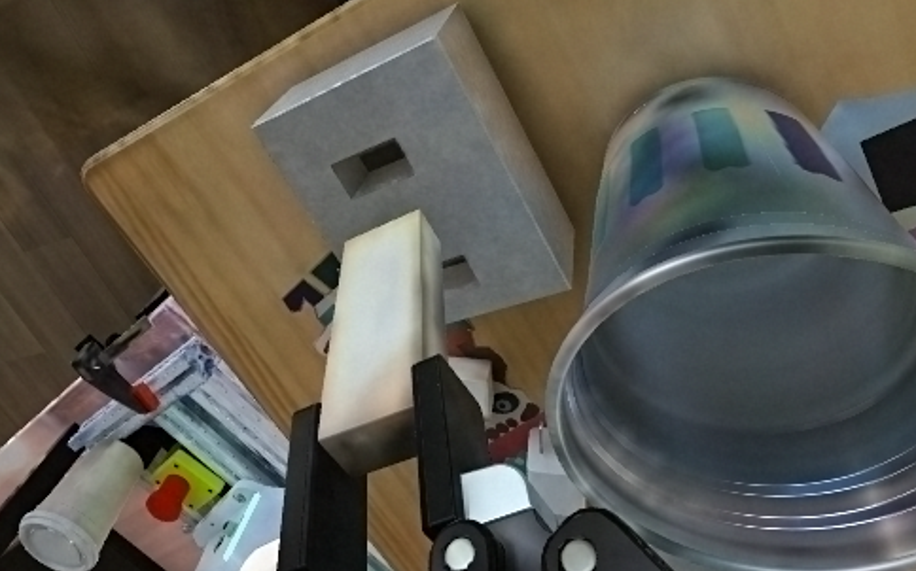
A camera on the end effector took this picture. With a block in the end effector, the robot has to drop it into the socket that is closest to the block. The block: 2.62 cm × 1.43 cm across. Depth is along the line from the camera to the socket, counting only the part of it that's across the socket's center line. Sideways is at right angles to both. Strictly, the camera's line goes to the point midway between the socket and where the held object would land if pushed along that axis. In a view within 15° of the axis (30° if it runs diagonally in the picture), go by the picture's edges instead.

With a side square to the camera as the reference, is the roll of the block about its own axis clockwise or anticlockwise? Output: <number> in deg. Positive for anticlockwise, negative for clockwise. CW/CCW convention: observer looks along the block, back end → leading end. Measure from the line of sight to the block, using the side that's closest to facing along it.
+30.5
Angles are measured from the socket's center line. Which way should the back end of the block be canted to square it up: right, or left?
It should be canted left.
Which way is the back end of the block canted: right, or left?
It's canted right.
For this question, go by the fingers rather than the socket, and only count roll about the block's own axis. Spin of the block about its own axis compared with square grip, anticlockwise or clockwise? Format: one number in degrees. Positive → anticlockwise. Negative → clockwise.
-1.3
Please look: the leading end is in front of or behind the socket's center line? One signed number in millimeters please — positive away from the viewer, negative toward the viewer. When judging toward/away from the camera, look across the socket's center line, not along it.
+1
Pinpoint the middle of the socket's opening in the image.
(372,169)
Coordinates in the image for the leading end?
(392,242)
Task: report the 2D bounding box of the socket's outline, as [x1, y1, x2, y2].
[329, 137, 416, 200]
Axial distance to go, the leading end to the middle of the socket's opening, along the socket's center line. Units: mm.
30 mm
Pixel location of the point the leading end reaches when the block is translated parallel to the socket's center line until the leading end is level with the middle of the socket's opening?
(414,194)
